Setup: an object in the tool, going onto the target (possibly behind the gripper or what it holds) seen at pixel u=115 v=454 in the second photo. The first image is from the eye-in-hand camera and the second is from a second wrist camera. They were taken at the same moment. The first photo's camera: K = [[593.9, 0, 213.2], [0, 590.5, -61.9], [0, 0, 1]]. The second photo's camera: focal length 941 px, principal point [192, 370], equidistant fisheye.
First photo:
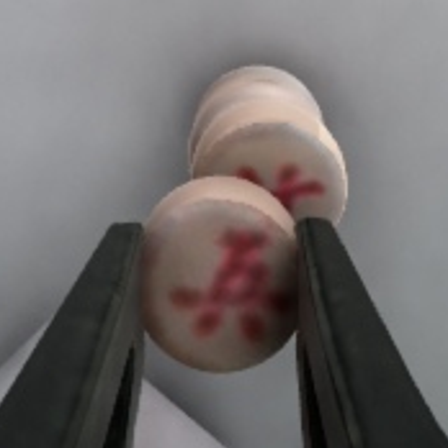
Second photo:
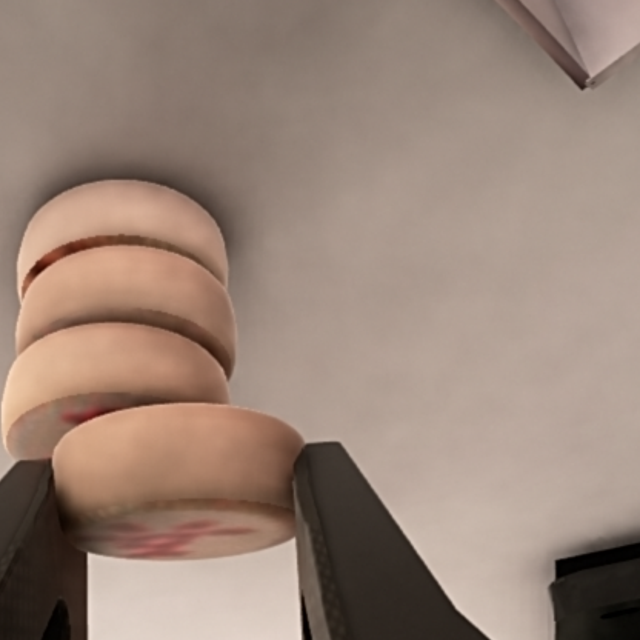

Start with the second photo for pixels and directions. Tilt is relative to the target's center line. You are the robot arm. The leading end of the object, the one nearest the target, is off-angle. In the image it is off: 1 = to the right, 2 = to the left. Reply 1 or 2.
2

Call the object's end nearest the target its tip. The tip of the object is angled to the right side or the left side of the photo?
It is angled to the left side.

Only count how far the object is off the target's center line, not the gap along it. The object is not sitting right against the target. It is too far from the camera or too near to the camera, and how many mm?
Too near to the camera, by 9 mm.

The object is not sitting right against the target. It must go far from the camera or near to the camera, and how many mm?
Far from the camera, by 9 mm.

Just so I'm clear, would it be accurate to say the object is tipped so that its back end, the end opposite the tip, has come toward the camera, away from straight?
No

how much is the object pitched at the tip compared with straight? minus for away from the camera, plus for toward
+10°

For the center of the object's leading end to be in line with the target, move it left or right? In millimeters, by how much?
7 mm left

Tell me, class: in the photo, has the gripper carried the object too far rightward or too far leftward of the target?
It has carried it too far rightward.
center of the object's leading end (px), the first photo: [220, 253]
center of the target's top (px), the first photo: [269, 195]
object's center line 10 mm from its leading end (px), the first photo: [219, 288]
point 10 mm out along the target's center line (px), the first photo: [275, 233]
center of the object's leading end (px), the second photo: [179, 443]
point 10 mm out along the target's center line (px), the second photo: [113, 535]
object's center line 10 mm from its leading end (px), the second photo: [183, 537]
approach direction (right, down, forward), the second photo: [-0.01, -0.84, 0.55]
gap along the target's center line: 4 mm
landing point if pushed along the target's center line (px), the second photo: [179, 414]
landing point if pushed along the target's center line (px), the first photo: [220, 239]

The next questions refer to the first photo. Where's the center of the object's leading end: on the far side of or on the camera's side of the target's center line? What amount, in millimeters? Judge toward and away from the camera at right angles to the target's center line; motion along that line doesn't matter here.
8 mm to the far side

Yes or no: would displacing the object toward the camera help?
Yes

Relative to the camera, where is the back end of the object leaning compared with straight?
Toward the camera

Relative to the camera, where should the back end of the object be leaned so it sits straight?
Away from the camera
